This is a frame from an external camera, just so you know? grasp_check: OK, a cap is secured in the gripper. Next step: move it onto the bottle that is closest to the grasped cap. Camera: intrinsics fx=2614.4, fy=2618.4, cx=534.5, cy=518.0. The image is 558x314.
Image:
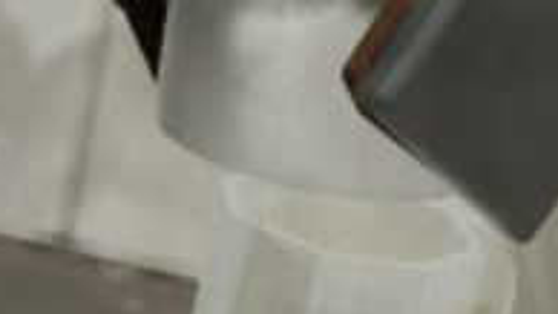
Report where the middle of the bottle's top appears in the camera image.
[353, 214]
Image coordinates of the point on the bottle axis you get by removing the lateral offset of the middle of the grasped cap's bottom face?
[368, 147]
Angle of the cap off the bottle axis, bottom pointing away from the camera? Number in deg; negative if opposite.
1
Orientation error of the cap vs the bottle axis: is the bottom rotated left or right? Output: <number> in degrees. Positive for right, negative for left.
3
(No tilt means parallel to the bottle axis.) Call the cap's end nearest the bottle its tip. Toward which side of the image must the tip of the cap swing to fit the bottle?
Left
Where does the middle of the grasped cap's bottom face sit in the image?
[322, 136]
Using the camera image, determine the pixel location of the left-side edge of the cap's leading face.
[153, 103]
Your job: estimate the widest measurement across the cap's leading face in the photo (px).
343 px
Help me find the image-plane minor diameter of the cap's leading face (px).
109 px
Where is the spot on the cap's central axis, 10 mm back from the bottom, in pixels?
[342, 27]
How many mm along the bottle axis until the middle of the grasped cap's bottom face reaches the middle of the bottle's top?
6.4 mm
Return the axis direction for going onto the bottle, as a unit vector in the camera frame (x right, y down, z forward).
[-0.24, 0.88, 0.40]
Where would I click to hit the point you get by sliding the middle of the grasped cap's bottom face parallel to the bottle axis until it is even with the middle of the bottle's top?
[307, 204]
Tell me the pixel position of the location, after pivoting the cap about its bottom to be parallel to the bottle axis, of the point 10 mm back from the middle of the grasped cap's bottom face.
[347, 27]
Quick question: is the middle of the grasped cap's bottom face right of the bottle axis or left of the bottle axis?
left
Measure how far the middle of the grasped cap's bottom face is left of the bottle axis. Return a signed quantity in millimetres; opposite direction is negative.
4.1
